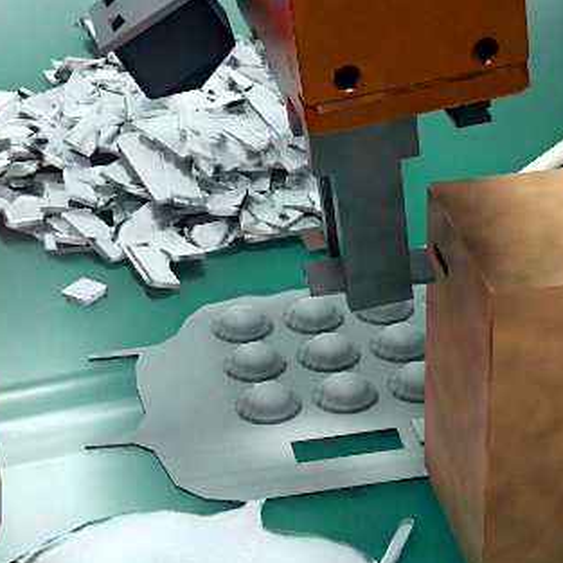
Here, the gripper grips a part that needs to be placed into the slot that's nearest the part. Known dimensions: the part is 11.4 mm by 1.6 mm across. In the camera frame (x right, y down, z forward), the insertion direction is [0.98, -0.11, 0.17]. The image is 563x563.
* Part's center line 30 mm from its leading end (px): (314, 278)
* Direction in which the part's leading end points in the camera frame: [0.98, -0.11, 0.18]
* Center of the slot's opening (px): (441, 259)
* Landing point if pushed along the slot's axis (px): (441, 263)
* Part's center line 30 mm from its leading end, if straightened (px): (314, 278)
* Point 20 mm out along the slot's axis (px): (363, 268)

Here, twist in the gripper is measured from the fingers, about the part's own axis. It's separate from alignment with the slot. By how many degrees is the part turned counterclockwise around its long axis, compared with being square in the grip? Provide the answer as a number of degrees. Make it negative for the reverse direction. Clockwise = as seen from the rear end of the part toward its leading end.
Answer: -17

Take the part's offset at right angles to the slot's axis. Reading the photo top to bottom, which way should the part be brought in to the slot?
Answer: Toward the top

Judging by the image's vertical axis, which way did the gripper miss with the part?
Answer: Down

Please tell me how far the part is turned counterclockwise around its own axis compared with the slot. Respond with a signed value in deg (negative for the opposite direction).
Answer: -16
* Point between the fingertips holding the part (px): (370, 278)
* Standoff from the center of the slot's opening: 2.6 mm
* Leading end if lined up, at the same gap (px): (430, 261)

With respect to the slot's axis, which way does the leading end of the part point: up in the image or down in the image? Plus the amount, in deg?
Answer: 0°
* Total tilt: 1°
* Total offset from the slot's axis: 1.0 mm
